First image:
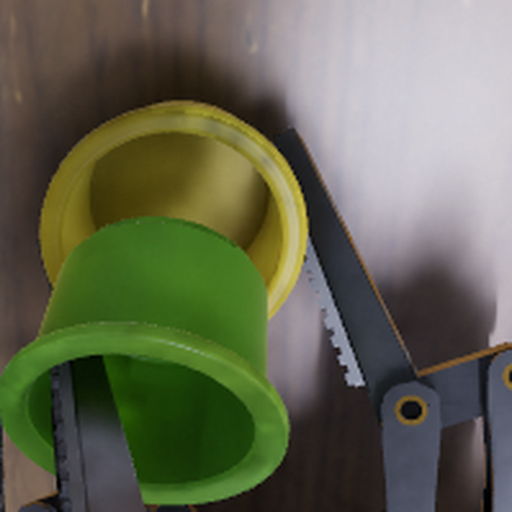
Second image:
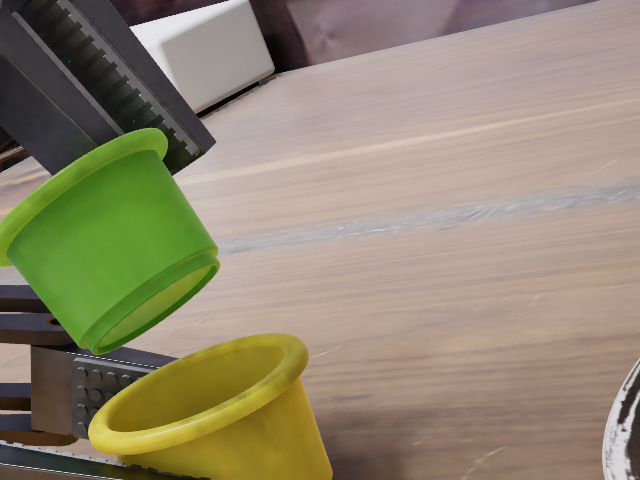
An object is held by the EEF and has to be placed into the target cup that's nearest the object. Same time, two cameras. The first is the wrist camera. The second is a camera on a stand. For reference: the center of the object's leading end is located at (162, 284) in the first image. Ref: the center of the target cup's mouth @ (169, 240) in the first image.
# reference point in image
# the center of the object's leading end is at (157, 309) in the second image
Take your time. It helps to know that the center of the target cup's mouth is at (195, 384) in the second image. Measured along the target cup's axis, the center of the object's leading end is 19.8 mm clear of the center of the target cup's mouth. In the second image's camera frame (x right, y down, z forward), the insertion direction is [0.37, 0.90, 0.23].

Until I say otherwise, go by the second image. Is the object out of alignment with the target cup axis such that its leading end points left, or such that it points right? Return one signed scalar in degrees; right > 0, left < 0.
12

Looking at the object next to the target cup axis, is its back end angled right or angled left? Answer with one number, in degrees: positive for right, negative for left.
-12

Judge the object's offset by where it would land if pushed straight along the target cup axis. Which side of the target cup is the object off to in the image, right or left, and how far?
Left, 1.1 mm

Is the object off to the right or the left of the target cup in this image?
The left

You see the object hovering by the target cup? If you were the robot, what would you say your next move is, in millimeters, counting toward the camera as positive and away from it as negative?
+1.5 mm

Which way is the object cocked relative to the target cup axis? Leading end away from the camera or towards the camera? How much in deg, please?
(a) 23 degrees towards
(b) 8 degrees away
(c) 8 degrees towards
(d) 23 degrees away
a

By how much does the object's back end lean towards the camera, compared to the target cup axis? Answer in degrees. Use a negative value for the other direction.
-23
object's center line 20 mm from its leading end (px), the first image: (148, 365)
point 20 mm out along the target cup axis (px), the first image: (162, 276)
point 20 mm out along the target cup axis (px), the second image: (162, 308)
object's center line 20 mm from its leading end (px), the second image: (108, 240)
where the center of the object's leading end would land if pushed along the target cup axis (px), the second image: (190, 384)
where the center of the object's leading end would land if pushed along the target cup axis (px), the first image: (168, 249)
